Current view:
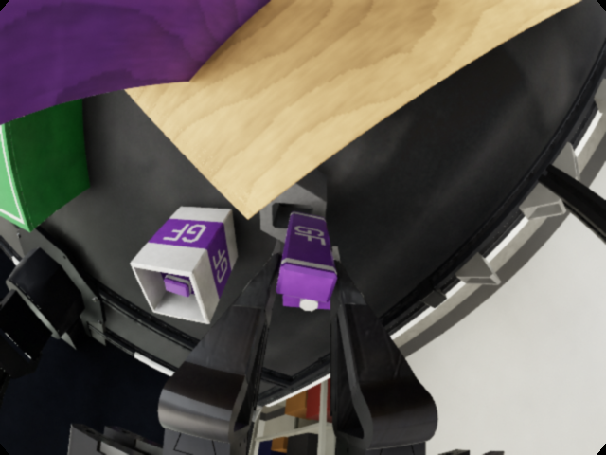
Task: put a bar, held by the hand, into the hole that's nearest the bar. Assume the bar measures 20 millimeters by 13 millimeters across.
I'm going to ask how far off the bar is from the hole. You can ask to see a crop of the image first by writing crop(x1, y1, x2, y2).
crop(230, 190, 390, 350)
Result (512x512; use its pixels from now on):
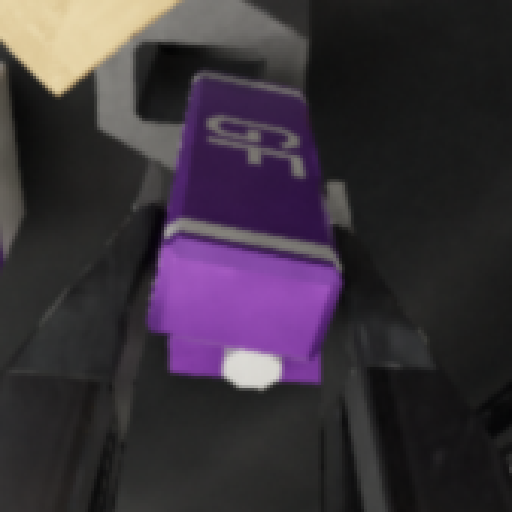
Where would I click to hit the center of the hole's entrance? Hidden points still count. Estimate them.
(198, 86)
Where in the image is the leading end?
(243, 109)
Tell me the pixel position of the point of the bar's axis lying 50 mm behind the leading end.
(243, 247)
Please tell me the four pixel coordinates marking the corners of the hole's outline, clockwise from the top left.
(133, 40), (266, 50), (260, 130), (135, 121)
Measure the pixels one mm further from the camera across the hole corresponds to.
4.6
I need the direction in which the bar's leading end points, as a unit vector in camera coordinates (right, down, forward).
[0.01, -0.35, 0.94]
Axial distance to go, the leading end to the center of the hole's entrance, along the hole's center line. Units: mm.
8.2 mm
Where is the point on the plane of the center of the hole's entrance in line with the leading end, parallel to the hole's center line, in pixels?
(246, 87)
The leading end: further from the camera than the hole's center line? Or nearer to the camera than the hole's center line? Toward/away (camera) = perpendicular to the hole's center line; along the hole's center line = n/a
nearer
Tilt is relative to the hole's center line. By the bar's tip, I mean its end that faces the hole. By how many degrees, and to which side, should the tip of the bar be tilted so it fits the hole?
2° to the right
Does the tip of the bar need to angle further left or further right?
Further right
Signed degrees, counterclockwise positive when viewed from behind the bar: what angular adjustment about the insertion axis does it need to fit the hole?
+9
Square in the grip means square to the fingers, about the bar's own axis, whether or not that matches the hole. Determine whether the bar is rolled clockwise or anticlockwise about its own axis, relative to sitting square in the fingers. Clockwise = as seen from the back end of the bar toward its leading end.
clockwise
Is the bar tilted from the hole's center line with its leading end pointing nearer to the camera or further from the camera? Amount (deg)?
further, 12°
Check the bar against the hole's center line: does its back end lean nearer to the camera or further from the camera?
nearer
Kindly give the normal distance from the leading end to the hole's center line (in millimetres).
9.1 mm
